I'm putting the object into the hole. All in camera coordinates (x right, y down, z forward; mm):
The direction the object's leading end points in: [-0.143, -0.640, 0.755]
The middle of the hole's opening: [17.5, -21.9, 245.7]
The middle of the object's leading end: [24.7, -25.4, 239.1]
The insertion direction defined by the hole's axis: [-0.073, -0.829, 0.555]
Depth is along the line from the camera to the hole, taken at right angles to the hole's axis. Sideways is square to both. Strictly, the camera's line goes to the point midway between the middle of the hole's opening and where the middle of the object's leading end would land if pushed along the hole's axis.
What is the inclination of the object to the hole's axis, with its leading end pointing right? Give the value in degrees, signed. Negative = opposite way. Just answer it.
-7
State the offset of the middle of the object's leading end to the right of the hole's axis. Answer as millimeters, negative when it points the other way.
8.3
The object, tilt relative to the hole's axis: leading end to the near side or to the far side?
Far side
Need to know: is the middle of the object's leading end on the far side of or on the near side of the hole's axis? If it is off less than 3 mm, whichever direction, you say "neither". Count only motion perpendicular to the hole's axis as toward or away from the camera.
Near side
